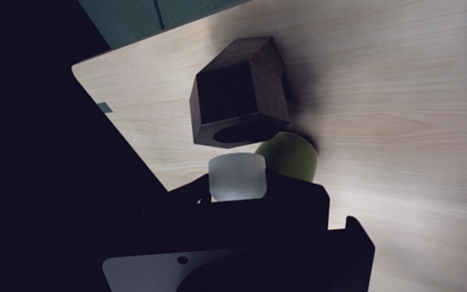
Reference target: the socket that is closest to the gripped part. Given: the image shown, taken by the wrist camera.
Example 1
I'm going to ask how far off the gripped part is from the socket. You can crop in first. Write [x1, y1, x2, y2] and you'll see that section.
[180, 90, 300, 210]
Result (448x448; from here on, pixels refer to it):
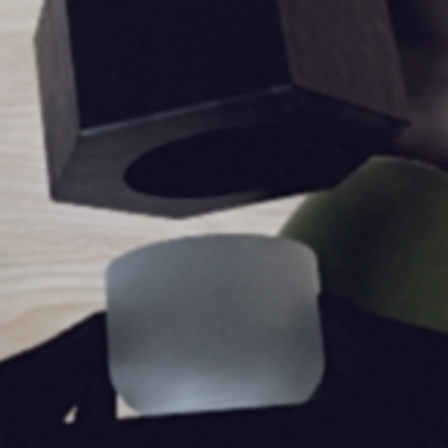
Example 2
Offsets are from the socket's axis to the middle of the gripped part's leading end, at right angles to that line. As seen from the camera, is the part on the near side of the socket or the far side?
near
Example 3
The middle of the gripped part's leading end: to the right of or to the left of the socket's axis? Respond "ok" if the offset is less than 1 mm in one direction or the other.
Left
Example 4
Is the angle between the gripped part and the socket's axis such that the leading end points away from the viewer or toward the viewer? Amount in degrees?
Away, 5°
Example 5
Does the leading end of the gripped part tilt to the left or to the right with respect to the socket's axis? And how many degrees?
Right, 5°
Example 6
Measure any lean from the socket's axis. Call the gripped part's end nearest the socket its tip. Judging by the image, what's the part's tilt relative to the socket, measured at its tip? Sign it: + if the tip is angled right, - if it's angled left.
5°
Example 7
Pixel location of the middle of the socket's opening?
(225, 165)
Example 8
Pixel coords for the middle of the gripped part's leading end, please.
(210, 267)
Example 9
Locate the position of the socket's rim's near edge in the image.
(221, 129)
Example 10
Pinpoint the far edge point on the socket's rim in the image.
(228, 195)
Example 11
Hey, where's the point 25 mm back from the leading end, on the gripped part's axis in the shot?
(218, 388)
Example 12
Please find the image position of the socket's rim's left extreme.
(124, 181)
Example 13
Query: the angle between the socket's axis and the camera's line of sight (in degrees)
71°
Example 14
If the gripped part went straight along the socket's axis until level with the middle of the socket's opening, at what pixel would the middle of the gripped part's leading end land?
(194, 158)
